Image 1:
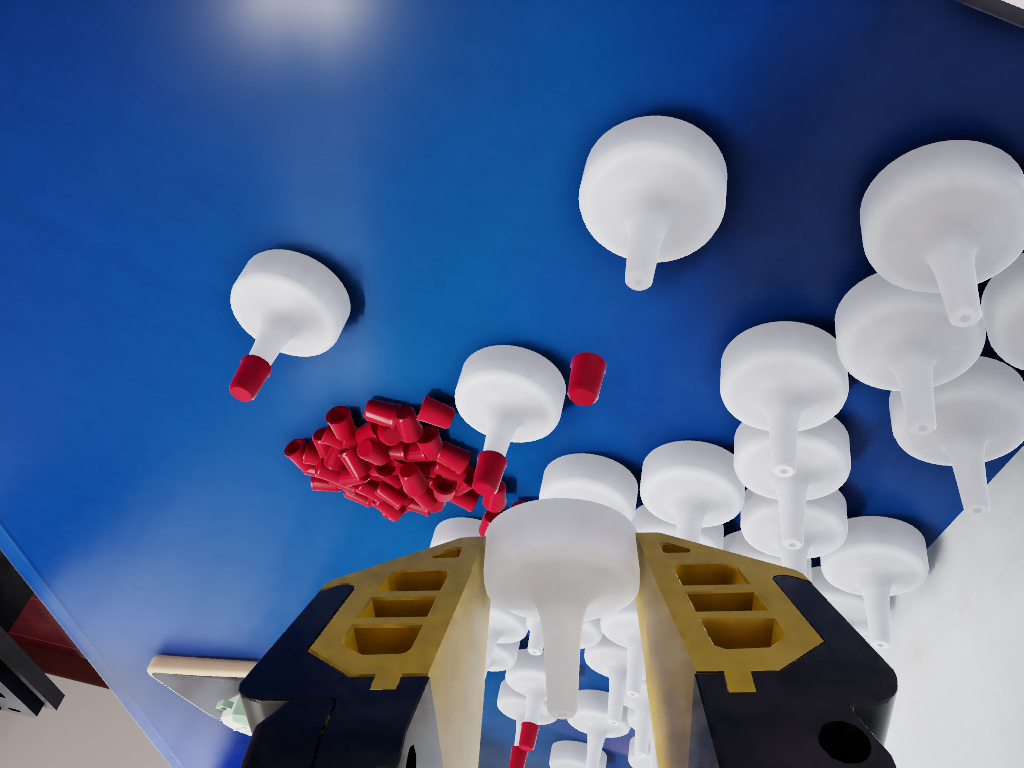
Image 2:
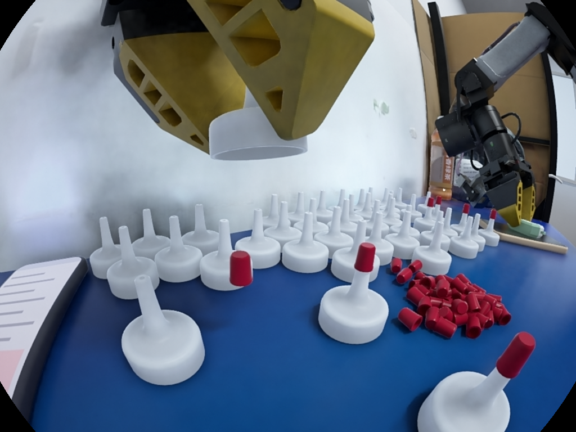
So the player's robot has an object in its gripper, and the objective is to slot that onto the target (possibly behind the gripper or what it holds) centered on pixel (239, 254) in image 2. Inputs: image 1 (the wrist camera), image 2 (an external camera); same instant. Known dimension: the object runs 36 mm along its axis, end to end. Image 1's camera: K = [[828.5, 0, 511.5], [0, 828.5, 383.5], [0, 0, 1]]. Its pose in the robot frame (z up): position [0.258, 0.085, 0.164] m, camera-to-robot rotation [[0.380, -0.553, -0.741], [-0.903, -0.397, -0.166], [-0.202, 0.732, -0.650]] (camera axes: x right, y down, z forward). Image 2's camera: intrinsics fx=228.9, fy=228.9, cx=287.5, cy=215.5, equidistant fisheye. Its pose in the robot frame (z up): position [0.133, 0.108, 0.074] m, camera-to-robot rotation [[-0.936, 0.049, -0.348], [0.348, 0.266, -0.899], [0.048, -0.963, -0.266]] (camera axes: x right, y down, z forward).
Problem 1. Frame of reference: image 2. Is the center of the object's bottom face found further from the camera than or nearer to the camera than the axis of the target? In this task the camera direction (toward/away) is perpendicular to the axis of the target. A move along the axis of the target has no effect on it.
Further
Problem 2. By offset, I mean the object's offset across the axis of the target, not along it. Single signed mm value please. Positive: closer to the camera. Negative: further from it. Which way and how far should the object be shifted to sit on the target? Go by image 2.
5.3
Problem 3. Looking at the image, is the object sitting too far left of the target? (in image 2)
No
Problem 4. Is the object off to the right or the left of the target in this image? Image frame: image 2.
The right
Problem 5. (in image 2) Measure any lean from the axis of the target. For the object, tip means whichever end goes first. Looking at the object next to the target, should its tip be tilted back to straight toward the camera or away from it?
Its tip should be tilted back away from the camera.
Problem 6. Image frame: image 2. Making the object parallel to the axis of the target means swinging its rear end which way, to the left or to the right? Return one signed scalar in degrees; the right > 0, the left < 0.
5
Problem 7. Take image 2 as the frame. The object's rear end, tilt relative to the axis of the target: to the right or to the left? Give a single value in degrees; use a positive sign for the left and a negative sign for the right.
5
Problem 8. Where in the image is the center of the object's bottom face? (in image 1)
[561, 540]
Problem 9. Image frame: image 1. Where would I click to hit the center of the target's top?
[582, 397]
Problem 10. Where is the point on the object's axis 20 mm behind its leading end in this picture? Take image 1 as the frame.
[561, 630]
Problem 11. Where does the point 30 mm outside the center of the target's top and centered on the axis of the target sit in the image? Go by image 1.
[560, 506]
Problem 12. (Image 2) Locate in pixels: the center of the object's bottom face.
[259, 154]
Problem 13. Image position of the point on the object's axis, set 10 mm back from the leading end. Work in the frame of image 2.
[257, 125]
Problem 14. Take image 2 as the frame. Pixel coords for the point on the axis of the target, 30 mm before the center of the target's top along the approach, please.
[239, 163]
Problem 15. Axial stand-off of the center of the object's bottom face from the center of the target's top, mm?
32.9 mm
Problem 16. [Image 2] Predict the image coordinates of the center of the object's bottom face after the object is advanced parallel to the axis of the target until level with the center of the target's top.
[257, 247]
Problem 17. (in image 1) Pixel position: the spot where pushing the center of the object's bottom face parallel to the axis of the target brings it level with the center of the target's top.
[584, 420]
